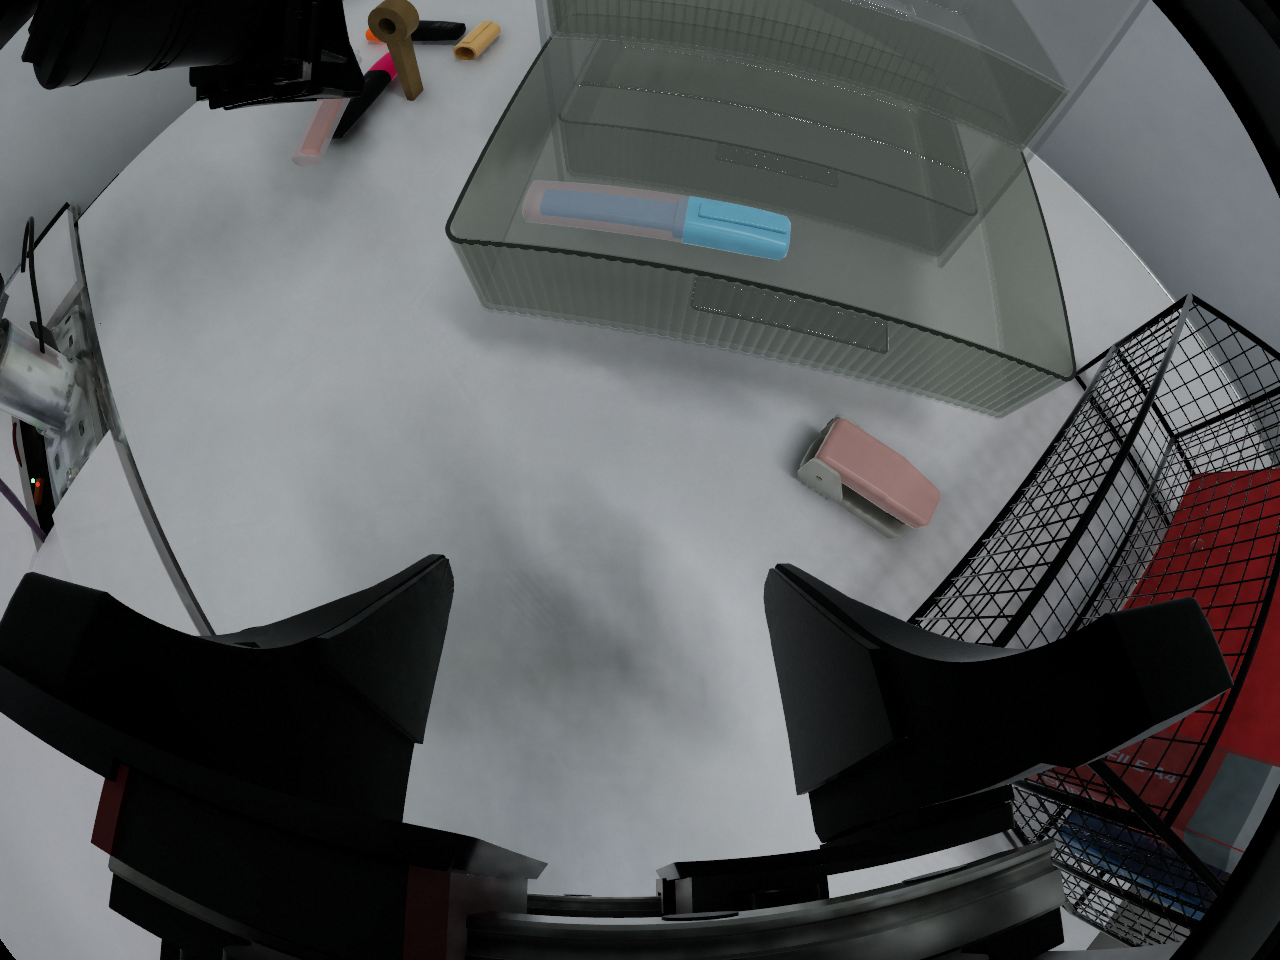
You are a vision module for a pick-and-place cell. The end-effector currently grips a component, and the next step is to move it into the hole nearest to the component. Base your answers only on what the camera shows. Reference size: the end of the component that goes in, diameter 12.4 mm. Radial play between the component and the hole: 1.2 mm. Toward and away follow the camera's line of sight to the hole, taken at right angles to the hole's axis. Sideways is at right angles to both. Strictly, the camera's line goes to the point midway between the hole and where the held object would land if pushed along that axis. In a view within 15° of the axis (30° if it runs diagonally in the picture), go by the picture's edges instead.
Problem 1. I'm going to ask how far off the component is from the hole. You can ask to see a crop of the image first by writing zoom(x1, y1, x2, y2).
zoom(320, 0, 420, 100)
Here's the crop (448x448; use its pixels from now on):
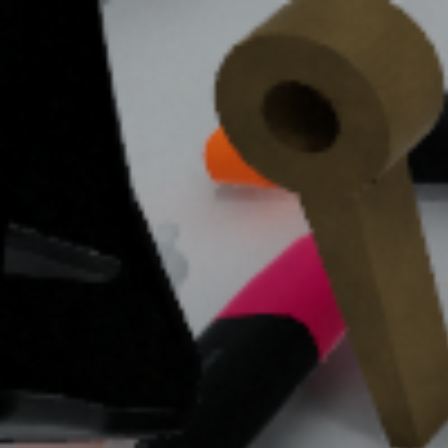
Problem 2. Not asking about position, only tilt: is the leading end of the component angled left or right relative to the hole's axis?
left
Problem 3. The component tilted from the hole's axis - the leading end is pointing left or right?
left
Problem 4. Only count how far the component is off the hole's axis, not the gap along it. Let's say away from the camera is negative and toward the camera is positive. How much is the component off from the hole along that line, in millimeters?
+2.5 mm
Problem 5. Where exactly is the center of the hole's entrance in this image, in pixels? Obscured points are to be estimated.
[300, 117]
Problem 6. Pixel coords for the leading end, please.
[171, 223]
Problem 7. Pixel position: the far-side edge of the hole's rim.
[276, 138]
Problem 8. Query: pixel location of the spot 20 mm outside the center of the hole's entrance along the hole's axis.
[225, 184]
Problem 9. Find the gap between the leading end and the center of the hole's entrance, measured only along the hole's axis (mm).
34.5
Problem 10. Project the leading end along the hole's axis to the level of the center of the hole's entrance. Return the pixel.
[302, 104]
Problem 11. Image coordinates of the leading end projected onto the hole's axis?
[169, 237]
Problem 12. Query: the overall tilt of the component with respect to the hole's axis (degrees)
17
